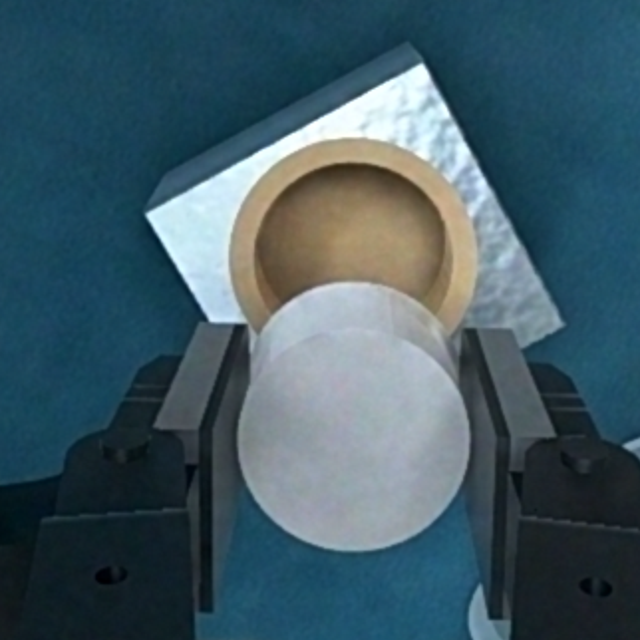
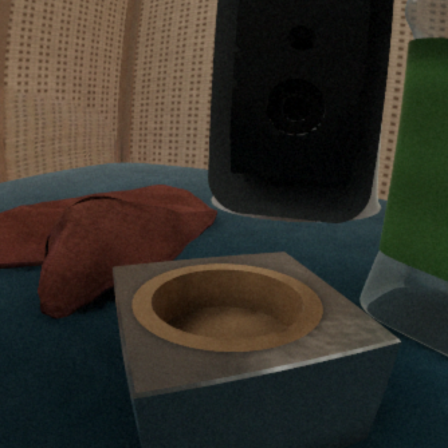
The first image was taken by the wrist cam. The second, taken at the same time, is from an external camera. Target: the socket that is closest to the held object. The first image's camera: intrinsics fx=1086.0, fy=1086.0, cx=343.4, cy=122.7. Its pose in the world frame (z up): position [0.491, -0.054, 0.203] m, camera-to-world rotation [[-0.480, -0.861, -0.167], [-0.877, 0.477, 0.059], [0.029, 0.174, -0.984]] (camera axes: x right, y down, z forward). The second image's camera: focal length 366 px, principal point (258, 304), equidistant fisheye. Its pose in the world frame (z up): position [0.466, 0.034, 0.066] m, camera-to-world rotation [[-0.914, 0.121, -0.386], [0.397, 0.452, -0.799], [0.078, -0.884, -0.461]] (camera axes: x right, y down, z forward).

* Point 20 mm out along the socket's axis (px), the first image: (358, 301)
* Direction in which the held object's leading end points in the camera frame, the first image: [0.02, -0.11, 0.99]
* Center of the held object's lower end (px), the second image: (296, 197)
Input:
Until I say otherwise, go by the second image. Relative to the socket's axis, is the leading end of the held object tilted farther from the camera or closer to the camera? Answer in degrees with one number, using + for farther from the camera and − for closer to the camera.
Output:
3
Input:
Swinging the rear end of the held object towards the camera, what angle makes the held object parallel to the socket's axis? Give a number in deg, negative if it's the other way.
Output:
-3
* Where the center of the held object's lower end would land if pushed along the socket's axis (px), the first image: (349, 332)
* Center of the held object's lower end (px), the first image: (355, 391)
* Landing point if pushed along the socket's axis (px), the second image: (284, 305)
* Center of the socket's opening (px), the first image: (353, 261)
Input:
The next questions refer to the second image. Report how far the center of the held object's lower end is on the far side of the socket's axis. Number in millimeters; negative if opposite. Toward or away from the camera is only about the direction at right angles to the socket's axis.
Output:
-1
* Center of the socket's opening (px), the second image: (228, 297)
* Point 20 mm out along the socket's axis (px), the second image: (232, 209)
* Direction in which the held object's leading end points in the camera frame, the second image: [0.00, 0.86, 0.50]
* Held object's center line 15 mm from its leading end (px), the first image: (353, 430)
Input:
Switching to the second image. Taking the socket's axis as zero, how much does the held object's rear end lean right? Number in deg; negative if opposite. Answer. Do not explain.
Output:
-4
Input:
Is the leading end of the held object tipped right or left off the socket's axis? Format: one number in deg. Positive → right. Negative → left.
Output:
4
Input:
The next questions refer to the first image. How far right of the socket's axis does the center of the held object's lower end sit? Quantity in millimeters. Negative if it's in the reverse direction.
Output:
-2
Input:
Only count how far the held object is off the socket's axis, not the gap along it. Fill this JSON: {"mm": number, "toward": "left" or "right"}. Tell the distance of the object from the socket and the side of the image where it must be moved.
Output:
{"mm": 2, "toward": "right"}
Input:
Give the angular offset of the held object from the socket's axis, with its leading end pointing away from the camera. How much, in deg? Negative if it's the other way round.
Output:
4
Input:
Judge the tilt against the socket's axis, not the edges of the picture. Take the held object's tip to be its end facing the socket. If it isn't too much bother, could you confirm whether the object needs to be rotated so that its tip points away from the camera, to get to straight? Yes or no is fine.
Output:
No
